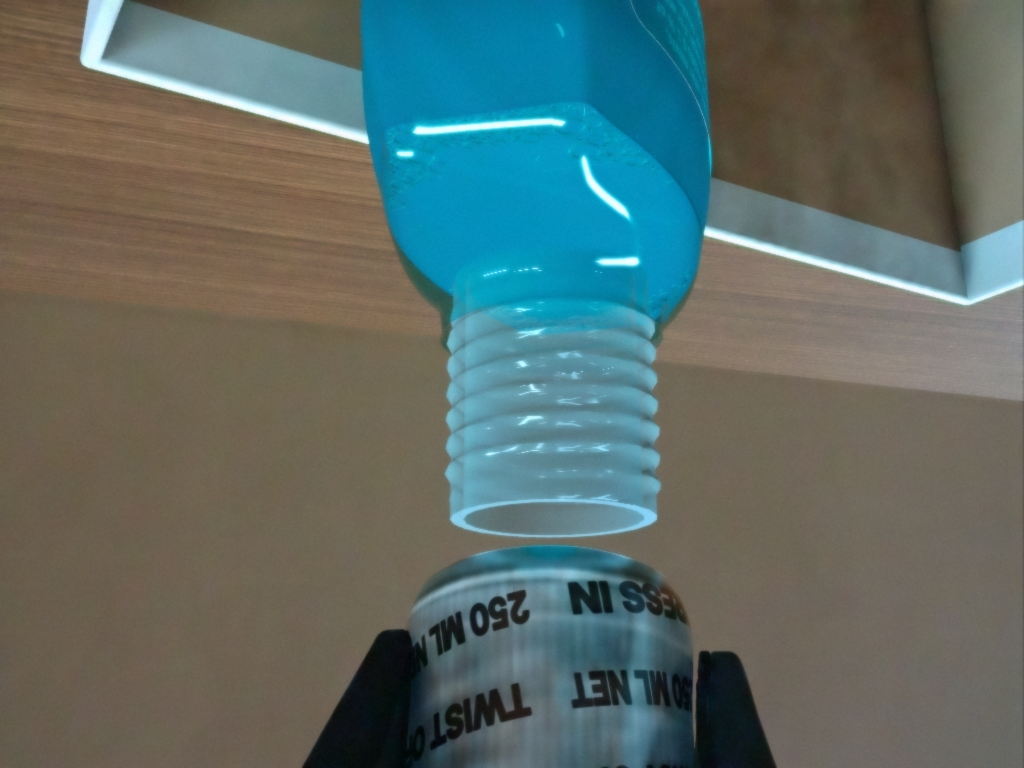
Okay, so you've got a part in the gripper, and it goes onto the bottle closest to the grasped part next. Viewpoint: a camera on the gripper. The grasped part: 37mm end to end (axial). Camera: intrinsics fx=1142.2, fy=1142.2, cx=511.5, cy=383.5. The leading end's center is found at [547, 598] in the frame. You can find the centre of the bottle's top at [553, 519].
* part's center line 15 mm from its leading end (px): [548, 725]
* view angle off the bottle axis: 79°
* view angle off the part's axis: 67°
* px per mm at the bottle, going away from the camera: 1.6
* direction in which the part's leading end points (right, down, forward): [0.01, -0.83, 0.55]
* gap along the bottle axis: 8.0 mm
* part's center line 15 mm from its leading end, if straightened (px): [549, 731]
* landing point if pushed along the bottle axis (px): [546, 531]

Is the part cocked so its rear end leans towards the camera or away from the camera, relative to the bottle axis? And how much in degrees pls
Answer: towards, 16°

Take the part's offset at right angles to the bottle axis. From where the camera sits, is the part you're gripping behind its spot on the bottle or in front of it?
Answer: Behind

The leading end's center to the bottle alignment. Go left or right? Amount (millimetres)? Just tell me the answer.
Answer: right, 0.8 mm

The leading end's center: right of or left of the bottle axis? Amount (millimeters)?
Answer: left, 0.8 mm
